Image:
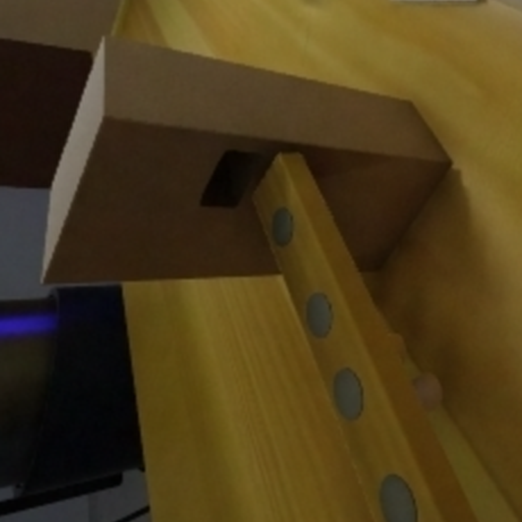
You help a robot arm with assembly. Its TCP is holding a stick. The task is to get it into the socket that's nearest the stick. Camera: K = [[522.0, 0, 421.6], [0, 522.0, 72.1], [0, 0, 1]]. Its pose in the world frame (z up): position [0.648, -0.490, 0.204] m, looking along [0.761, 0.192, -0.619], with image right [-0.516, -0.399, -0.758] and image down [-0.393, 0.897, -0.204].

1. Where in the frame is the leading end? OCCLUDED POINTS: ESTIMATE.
(276, 174)
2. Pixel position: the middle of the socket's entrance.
(230, 180)
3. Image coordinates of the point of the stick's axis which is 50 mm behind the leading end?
(348, 342)
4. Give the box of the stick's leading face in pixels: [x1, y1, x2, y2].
[250, 151, 302, 196]
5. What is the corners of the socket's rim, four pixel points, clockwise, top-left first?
(224, 149), (264, 153), (236, 208), (197, 206)
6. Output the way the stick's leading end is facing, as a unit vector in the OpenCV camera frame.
[-0.49, -0.64, 0.59]
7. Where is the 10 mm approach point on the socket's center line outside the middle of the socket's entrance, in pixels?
(237, 206)
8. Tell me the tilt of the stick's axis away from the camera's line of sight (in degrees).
55 degrees
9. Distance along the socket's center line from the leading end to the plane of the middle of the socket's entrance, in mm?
3.0 mm
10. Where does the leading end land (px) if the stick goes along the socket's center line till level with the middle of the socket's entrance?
(274, 167)
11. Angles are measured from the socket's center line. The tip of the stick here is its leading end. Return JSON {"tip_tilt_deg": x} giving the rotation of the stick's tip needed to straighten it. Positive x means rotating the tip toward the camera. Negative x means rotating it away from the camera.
{"tip_tilt_deg": -8}
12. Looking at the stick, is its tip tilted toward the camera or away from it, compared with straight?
toward
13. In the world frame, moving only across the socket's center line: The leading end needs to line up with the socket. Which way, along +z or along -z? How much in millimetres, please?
+z, 10.3 mm
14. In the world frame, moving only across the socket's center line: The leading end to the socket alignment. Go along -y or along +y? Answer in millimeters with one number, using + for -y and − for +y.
-5.9
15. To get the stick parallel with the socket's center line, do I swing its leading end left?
No
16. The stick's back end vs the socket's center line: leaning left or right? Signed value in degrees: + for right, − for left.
+4
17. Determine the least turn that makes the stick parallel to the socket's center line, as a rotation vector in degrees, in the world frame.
[2, 8, 4]
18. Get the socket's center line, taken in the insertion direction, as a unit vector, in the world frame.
[0.98, -0.20, 0.00]
